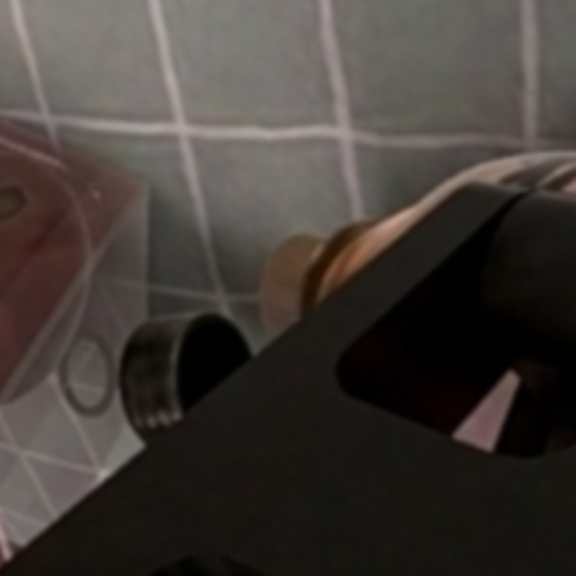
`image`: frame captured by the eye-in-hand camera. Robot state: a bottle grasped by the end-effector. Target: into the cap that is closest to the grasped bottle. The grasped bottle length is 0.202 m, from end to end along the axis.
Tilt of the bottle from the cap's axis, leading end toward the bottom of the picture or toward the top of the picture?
Up

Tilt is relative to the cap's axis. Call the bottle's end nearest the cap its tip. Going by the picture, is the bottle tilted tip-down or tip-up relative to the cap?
tip-up

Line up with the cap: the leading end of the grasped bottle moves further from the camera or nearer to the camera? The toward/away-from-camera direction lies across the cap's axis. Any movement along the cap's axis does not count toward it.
Further

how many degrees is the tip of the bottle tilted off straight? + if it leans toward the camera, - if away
-14.9°

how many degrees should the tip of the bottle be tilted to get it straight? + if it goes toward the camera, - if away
+14.9°

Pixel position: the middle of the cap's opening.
(219, 383)

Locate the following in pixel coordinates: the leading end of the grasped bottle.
(301, 288)

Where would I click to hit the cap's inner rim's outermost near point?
(180, 389)

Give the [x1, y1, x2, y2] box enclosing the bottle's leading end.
[257, 232, 340, 344]

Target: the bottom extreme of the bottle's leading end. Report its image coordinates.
(296, 344)

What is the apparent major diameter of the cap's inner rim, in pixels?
125 px

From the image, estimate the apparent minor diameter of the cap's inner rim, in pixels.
74 px

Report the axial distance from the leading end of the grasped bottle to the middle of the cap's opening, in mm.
32.2 mm

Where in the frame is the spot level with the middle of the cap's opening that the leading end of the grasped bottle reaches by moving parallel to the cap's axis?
(173, 306)
